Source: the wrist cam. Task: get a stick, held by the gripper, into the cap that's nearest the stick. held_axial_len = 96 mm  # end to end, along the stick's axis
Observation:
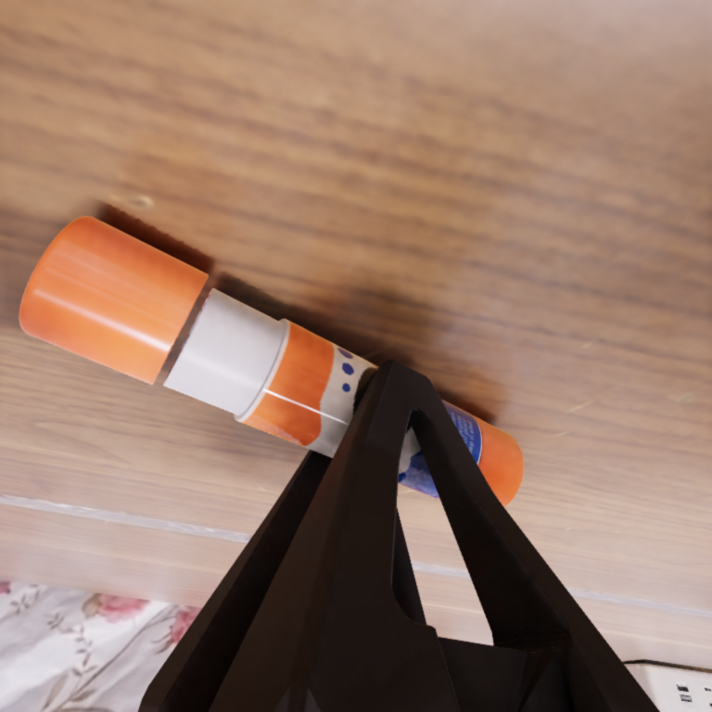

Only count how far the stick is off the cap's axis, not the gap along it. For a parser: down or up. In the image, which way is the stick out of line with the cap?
down
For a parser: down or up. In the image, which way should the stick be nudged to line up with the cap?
up
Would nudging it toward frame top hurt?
No
